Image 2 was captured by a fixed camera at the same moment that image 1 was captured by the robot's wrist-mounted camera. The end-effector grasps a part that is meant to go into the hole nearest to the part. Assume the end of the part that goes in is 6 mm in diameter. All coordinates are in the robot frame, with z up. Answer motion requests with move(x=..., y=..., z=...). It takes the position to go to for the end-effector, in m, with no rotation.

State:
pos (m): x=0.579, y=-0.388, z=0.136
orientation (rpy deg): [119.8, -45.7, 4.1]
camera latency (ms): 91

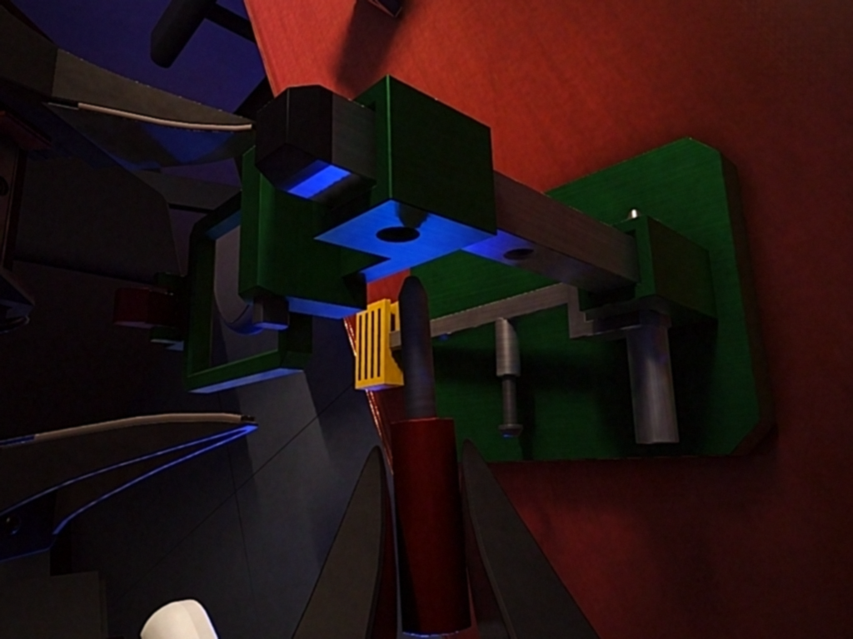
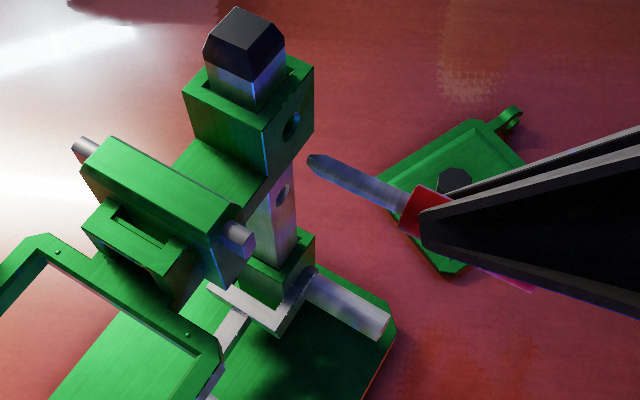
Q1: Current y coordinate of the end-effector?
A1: -0.388 m
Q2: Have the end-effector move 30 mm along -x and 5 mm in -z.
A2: move(x=0.549, y=-0.388, z=0.131)
